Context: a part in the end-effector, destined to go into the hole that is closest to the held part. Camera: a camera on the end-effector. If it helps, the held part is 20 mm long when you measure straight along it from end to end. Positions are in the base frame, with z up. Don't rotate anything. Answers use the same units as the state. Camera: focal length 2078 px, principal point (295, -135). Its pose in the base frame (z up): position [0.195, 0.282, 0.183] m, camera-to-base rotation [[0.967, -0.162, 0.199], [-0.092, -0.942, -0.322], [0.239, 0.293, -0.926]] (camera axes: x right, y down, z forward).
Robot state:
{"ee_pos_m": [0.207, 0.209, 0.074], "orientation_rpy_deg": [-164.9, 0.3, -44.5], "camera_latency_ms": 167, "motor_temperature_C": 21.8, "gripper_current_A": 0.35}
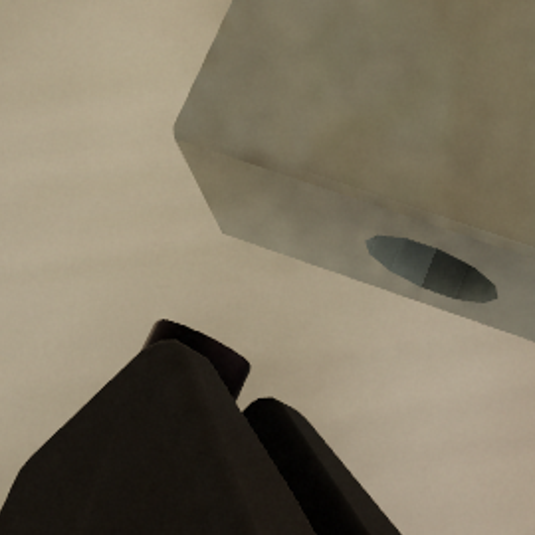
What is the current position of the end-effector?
[0.207, 0.209, 0.074]
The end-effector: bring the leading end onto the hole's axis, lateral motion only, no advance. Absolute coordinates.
[0.216, 0.209, 0.083]
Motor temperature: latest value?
21.8 C
